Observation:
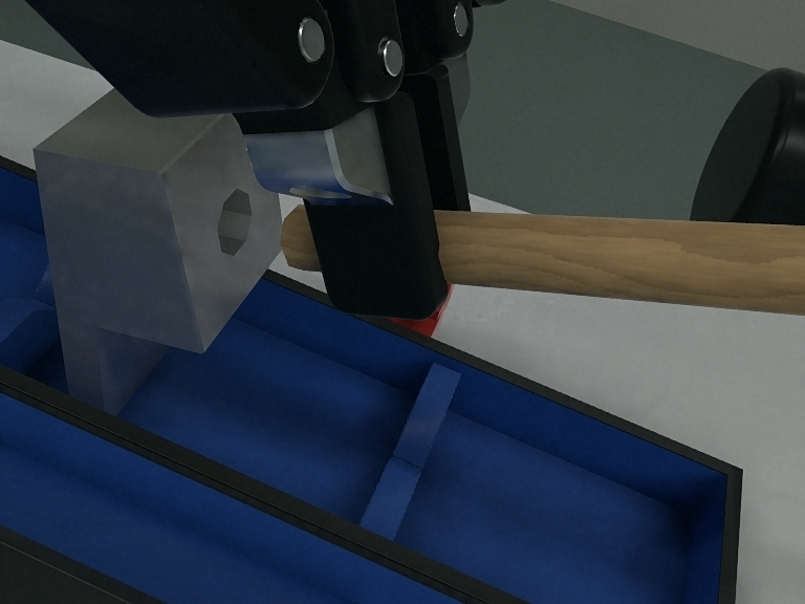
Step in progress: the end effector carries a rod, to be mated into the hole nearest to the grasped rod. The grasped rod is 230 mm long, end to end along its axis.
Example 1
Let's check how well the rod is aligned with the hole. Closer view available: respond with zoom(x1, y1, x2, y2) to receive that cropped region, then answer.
zoom(150, 140, 320, 310)
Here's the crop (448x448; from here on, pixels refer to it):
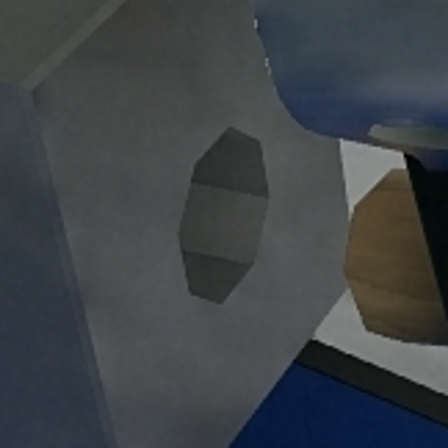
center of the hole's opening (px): (225, 216)
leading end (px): (390, 255)
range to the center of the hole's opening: 16.7 cm
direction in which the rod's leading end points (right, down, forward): [-0.87, -0.09, 0.48]
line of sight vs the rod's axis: 53.8°
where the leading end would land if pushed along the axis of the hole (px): (205, 217)
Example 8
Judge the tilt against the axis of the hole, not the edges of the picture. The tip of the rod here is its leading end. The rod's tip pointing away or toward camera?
away
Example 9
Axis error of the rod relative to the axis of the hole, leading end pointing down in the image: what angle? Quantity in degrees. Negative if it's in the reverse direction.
6.5
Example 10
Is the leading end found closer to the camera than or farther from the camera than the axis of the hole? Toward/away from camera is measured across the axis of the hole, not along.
closer
